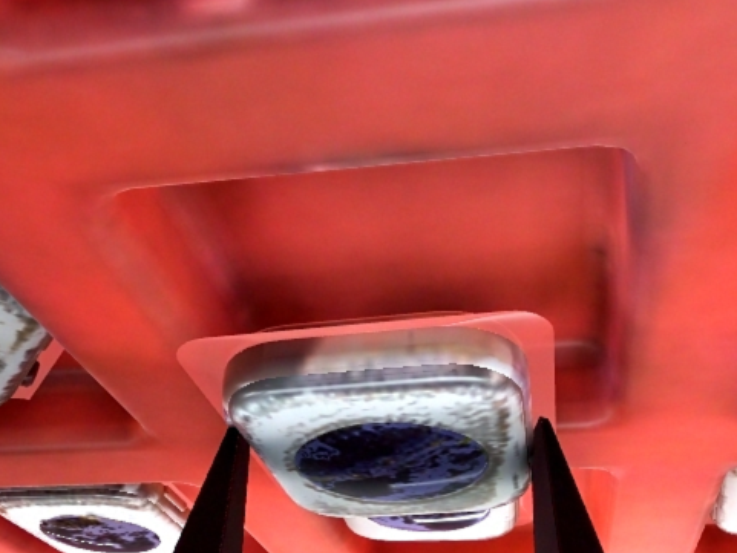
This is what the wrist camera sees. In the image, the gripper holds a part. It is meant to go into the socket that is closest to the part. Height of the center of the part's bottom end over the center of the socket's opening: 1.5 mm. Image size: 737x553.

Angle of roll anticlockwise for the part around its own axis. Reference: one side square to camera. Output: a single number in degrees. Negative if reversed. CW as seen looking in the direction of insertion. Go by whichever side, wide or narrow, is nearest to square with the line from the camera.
10.5
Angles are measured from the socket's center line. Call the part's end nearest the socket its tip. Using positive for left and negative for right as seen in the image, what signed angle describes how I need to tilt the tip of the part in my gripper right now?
-1.9°
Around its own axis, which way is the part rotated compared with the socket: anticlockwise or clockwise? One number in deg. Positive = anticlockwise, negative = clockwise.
-0.4
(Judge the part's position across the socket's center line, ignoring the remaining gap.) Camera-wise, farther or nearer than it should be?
Farther
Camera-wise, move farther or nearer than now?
Nearer
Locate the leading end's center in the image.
[393, 400]
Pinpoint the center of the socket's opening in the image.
[406, 333]
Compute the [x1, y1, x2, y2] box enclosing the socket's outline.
[77, 139, 665, 442]
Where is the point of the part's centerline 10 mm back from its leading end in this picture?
[392, 465]
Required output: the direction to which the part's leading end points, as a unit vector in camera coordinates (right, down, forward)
[0.00, -0.87, 0.49]
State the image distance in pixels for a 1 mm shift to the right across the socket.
7.9
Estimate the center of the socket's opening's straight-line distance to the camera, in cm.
10.4 cm
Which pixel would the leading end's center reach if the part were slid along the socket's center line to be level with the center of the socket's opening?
[393, 391]
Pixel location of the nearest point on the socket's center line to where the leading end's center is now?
[405, 344]
